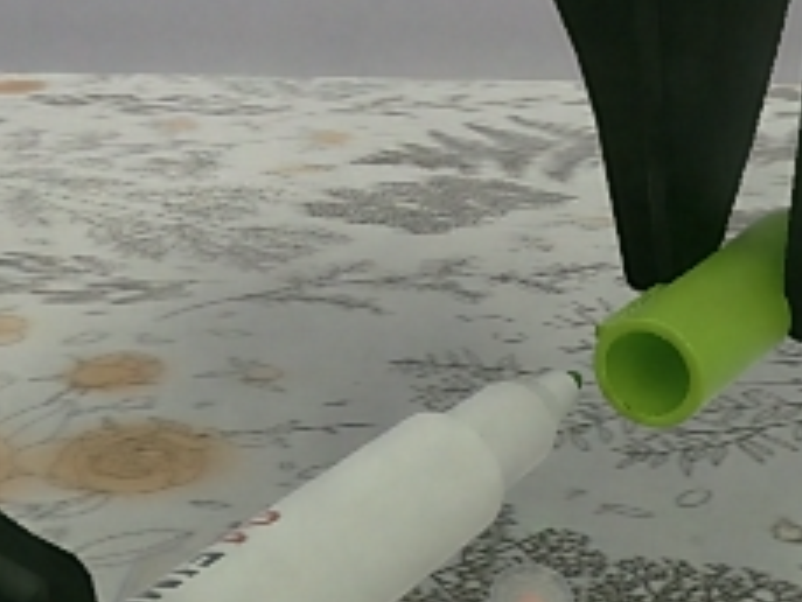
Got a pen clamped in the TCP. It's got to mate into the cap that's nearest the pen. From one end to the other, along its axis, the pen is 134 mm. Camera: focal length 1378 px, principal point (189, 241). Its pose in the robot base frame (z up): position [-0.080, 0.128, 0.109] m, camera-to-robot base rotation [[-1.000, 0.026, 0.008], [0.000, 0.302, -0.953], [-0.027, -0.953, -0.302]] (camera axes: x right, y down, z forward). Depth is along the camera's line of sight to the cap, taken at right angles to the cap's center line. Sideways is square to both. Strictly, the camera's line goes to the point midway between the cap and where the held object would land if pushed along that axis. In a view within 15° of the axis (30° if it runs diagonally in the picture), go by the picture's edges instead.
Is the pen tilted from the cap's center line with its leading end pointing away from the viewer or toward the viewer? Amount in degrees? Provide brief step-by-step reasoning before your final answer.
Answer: Leading end at (578, 375)
30 mm back along its center line: (401, 504)
If it were straight, that would be at (399, 502)
The difference has a component of 0.4 px toward the viewer
At about 9.94 px/mm, that's 0.4 / 9.94 = 0.0 mm
Its back end leans asin(0.0 / 30) = 0° that way
Answer: 0°
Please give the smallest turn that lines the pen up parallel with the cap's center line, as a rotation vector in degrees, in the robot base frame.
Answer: [0, 0, 0]
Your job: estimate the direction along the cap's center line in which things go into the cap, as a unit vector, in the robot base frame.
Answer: [-0.65, -0.76, 0.00]
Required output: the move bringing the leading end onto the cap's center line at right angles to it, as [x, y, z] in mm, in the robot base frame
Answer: [-1.9, 1.6, -2.3]
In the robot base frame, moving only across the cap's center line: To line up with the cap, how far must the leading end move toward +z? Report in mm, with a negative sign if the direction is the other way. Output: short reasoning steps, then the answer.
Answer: Move toward the bottom of the picture ≈ 3.4 mm, along [-0.55, 0.48, -0.68]
Move away from the viewer ≈ 0.0 mm, along [0.52, -0.45, -0.73]
z: 3.4 × -0.68 + 0.0 × -0.73 = -2.3 mm
Answer: -2.3
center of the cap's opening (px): (646, 373)
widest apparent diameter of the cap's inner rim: 92 px
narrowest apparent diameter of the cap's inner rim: 76 px
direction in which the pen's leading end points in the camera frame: [0.65, -0.25, 0.72]
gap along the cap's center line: 9.4 mm
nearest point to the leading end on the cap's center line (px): (603, 406)
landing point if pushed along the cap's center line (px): (623, 344)
